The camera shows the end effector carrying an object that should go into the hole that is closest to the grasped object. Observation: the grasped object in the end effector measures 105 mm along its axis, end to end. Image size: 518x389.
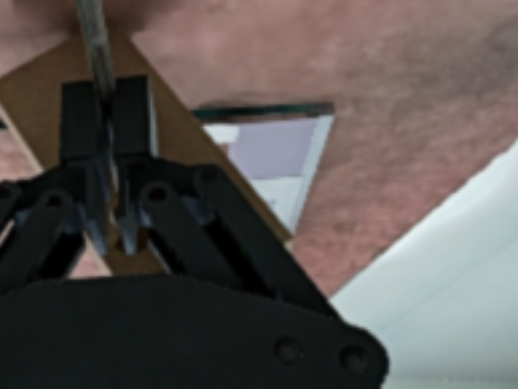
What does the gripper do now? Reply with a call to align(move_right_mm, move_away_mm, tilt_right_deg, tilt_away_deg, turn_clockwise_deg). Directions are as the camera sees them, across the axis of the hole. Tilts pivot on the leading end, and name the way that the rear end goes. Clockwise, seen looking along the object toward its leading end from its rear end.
align(-0.3, 2.6, 0, -9, 0)
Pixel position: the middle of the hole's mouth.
(131, 232)
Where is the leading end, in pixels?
(129, 217)
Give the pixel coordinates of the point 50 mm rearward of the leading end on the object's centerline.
(99, 73)
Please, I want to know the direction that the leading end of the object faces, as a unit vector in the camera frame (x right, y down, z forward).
[0.16, 0.57, 0.80]
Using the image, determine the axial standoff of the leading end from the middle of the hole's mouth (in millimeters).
14 mm
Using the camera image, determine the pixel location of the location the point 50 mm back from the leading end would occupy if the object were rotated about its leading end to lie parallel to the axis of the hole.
(105, 102)
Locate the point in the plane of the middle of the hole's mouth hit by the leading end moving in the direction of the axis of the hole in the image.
(134, 240)
